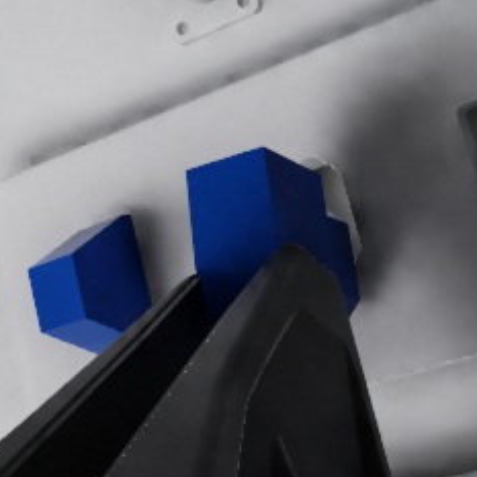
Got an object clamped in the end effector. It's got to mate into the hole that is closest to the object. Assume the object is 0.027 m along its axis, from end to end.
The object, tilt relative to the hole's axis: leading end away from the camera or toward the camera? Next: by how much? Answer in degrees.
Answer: toward, 1.0°

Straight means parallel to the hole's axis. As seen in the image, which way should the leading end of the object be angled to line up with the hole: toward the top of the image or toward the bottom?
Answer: top

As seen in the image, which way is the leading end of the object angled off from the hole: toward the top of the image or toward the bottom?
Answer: bottom

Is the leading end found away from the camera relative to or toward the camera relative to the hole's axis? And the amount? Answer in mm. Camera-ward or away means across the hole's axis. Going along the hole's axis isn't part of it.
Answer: toward, 1.6 mm

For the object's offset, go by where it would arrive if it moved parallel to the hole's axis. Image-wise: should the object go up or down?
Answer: Up

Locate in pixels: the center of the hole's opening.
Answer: (320, 219)

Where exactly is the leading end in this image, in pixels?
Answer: (328, 268)

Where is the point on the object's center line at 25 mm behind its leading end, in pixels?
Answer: (239, 240)

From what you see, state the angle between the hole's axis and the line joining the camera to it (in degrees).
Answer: 25.1°

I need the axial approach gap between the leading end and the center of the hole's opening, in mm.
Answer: 2.4 mm

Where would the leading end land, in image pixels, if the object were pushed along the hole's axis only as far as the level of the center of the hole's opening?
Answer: (335, 267)
